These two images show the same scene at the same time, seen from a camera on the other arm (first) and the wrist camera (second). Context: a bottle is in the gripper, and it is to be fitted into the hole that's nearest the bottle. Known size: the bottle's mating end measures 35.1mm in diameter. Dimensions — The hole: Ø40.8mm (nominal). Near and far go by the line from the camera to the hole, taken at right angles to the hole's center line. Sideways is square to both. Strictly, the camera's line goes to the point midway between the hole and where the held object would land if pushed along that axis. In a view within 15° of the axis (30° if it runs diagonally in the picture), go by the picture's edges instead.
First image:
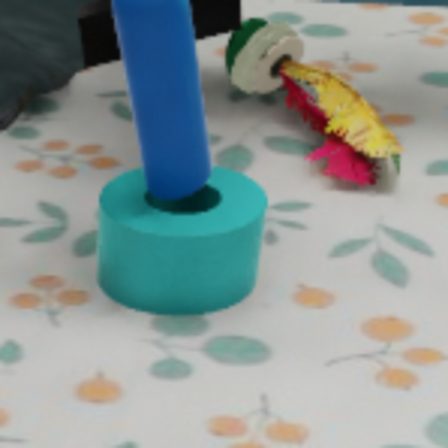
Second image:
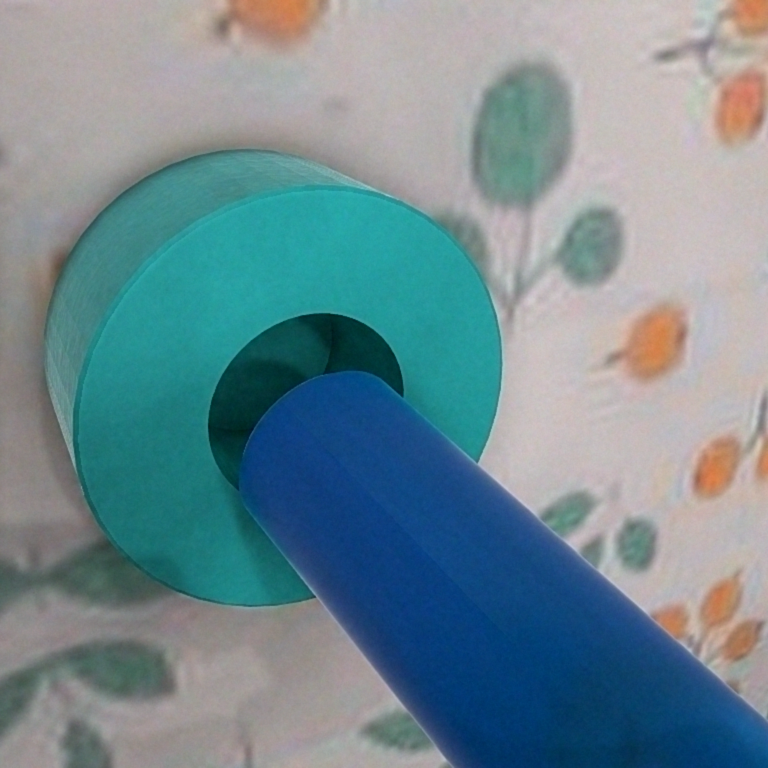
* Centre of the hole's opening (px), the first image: [183, 197]
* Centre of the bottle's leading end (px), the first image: [179, 180]
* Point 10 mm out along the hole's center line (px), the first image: [184, 176]
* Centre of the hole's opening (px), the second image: [310, 413]
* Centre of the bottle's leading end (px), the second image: [314, 442]
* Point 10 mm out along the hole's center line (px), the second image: [329, 434]
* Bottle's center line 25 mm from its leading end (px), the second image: [391, 524]
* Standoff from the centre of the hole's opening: 7.1 mm
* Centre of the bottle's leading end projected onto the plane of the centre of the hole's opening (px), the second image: [300, 427]
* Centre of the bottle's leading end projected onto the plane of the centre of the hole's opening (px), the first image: [178, 195]
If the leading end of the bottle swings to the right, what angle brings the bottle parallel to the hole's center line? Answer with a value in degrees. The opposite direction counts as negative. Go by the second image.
1
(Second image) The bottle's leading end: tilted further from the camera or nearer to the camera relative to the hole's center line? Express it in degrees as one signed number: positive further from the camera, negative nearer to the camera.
-17
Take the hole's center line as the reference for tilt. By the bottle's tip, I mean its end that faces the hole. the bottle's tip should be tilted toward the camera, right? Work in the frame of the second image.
no
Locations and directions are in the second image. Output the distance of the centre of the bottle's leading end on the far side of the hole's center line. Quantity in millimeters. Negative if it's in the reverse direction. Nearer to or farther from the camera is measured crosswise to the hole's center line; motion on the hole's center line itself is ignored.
1.0
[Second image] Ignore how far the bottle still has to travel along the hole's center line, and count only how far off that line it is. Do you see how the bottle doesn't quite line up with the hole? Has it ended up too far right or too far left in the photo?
It's ended up too far left.
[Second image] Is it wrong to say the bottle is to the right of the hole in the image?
Yes
